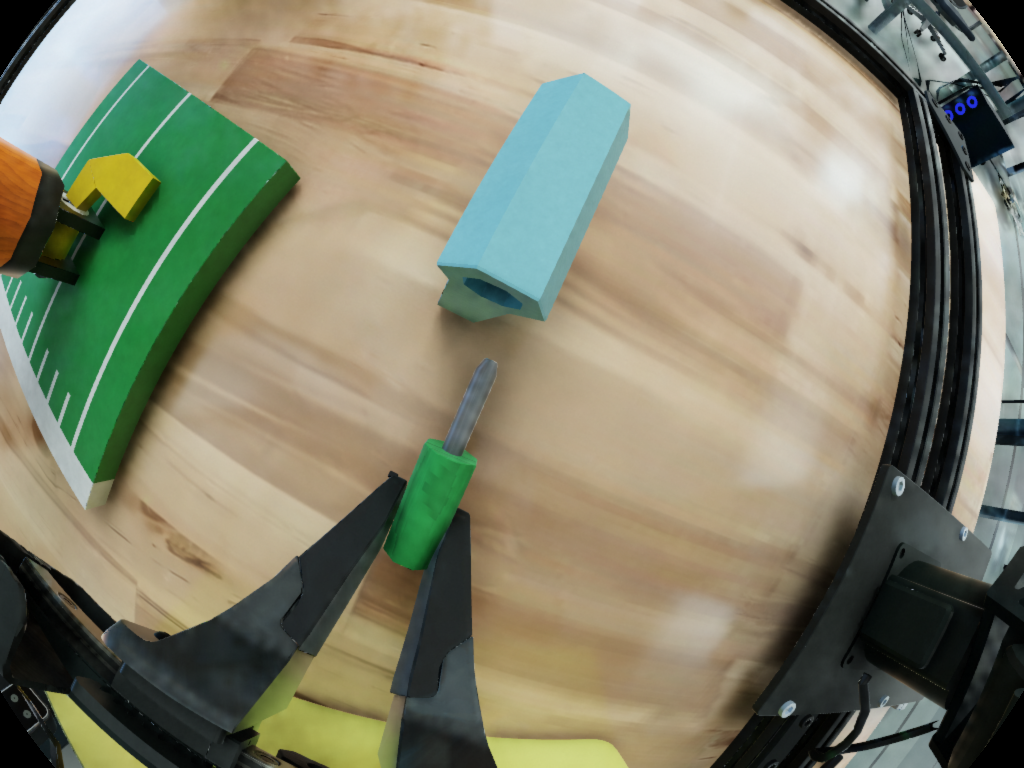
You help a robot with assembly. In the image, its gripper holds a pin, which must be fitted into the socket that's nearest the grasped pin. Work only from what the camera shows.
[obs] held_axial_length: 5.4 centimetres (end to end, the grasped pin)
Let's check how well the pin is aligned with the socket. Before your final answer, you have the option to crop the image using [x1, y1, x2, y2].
[290, 240, 660, 610]
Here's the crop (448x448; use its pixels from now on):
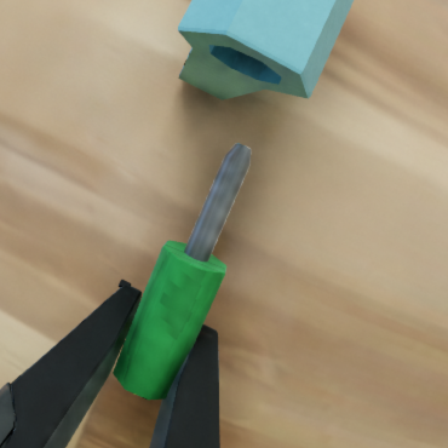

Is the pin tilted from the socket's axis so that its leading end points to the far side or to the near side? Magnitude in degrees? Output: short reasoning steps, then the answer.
Leading end at (244, 145)
50 mm back along its center line: (149, 366)
If it were straight, that would be at (140, 377)
The difference has a component of 11.4 px to the far side
At about 1.87 px/mm, that's 11.4 / 1.87 = 6.1 mm
Its rear end leans asin(6.1 / 50) = 7° that way, so its leading end points to the near side
Answer: 7° to the near side

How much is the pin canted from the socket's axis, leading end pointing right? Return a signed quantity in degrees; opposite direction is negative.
-1

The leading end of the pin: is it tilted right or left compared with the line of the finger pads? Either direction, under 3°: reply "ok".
ok

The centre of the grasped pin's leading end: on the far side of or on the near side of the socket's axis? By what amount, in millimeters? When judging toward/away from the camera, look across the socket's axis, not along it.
7.4 mm to the far side
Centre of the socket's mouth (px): (244, 64)
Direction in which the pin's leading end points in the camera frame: [0.41, -0.91, -0.06]
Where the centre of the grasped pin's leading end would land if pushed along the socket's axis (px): (271, 87)
